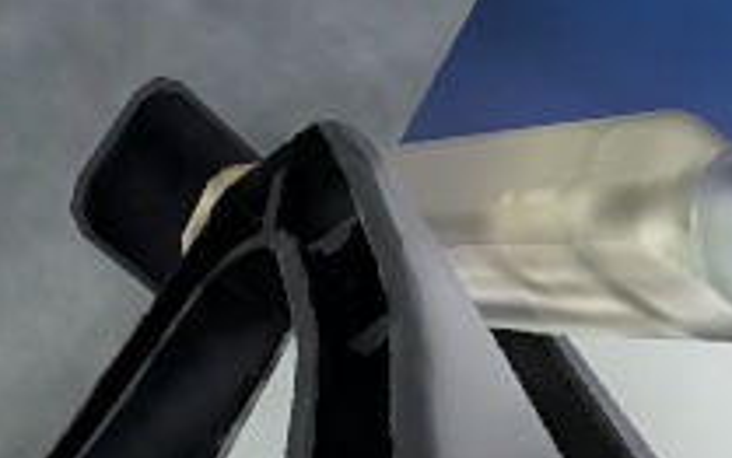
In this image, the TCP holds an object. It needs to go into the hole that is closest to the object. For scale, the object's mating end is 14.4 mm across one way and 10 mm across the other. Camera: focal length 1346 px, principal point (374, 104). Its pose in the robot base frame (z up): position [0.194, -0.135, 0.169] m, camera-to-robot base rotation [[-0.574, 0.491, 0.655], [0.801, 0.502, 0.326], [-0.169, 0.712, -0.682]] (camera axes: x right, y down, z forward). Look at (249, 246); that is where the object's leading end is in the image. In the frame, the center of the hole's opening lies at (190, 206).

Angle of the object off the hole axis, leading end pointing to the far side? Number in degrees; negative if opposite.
5.9
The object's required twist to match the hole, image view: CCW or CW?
CW
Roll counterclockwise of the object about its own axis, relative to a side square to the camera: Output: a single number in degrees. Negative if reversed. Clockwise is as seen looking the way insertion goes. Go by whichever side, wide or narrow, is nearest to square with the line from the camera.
-29.8
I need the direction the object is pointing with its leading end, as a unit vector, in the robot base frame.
[0.91, -0.16, -0.37]
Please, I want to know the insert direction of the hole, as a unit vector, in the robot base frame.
[0.89, -0.28, -0.36]
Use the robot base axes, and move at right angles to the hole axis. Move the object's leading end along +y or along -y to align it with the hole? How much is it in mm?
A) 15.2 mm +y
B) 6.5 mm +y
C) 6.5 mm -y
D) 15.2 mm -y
C
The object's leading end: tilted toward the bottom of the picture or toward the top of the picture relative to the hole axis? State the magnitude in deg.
down, 3.1 deg
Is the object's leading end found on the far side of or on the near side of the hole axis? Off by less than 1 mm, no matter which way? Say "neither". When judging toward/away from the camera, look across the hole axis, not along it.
far side
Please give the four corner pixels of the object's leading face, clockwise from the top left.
(211, 162), (325, 236), (286, 327), (166, 256)
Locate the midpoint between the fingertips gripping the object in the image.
(371, 229)
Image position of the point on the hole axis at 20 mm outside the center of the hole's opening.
(337, 210)
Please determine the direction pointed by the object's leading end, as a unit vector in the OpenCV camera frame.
[-0.59, 0.10, 0.80]
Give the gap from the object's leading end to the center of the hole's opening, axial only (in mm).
1.0 mm
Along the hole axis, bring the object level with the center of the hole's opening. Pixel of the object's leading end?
(242, 245)
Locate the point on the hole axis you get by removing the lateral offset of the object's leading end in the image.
(197, 206)
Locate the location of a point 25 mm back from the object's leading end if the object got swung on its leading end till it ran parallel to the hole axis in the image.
(444, 258)
